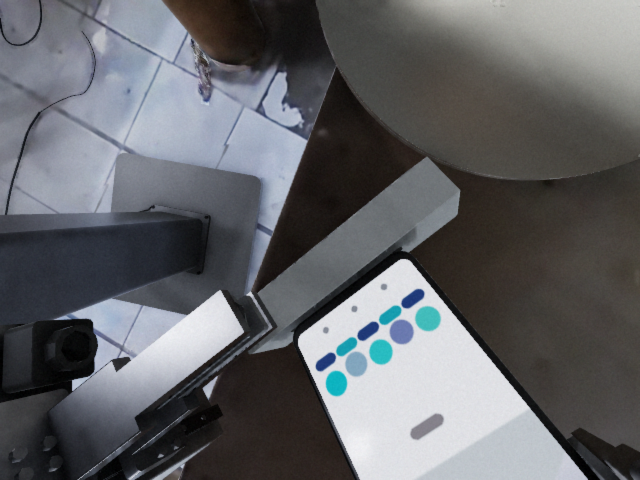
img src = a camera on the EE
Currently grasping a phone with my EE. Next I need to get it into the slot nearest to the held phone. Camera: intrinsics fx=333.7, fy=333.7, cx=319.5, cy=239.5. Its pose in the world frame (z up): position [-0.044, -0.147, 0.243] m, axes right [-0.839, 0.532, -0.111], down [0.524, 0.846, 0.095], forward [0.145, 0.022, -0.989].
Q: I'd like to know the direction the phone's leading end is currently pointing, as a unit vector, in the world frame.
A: [0.09, -0.81, -0.58]
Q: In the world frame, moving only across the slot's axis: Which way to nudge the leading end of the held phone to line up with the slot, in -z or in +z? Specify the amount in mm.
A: -z, 9.8 mm
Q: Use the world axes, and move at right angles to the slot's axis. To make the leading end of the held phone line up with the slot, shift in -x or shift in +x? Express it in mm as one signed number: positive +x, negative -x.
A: 1.6
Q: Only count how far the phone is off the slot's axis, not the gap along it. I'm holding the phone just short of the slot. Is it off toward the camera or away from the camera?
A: It's off toward the camera.
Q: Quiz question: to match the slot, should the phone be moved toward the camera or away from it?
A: Away from it
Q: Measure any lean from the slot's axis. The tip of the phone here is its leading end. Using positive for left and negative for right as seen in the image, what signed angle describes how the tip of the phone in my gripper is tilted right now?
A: -3°
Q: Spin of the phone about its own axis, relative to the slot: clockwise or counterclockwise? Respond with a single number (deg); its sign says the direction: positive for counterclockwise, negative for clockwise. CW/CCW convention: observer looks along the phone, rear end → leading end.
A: 0
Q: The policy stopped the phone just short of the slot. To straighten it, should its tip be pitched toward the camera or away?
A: Its tip should be pitched toward the camera.
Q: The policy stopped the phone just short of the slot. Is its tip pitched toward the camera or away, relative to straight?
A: Its tip is pitched away from the camera.
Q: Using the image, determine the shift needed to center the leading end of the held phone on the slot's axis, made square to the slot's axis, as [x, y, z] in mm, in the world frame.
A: [1.6, 4.2, -9.8]
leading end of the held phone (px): [346, 291]
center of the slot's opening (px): [345, 291]
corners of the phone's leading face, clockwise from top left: [292, 327], [396, 248], [400, 253], [300, 329]
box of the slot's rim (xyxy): [290, 246, 402, 331]
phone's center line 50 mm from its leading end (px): [400, 379]
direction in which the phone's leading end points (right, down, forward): [-0.44, -0.69, 0.57]
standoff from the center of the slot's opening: 2.4 mm
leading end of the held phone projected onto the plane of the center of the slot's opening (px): [343, 287]
